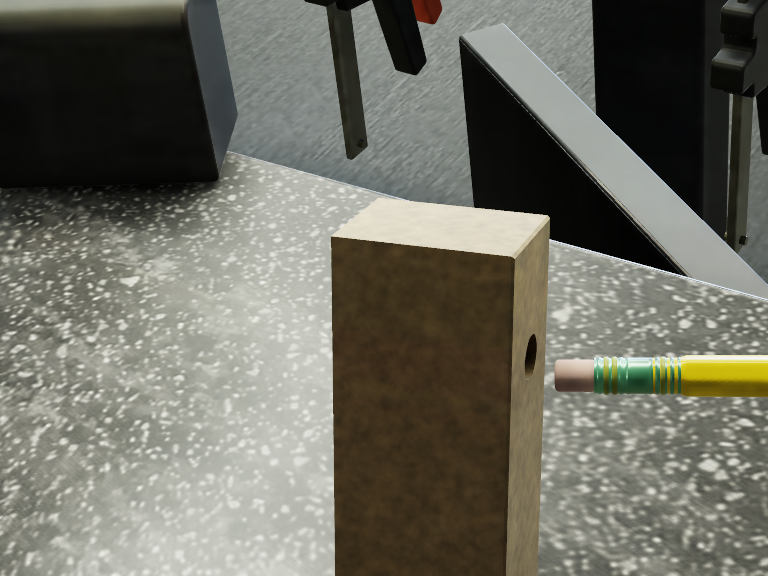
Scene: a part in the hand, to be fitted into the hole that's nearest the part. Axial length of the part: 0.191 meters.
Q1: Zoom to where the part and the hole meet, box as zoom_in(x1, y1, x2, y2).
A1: zoom_in(450, 280, 680, 510)
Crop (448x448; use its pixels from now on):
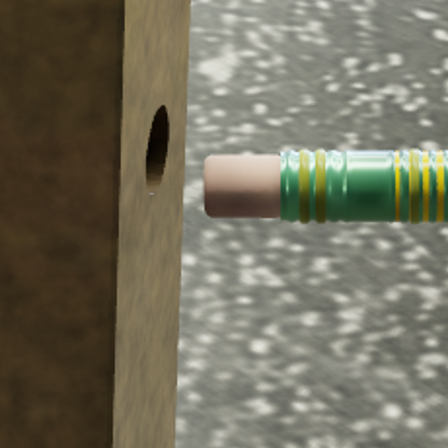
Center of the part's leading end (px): [204, 186]
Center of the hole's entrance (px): [157, 150]
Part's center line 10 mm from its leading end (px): [306, 186]
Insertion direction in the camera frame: [-0.94, -0.11, 0.32]
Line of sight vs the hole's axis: 77°
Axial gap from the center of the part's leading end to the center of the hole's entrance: 6 mm
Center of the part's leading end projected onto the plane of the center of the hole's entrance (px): [148, 178]
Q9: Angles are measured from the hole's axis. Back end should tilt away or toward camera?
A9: toward
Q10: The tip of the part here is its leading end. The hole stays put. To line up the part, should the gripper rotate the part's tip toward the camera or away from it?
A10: Rotate the tip 10° away from the camera.
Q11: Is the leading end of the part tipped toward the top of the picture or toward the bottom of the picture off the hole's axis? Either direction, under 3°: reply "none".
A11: Down
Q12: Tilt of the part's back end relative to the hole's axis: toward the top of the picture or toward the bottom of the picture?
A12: Up
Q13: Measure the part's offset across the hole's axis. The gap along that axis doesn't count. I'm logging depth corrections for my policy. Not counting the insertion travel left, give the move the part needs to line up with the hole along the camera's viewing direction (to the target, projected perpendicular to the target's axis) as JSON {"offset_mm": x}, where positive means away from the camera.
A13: {"offset_mm": 2}
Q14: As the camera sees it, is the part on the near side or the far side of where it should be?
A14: the near side
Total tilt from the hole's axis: 12°
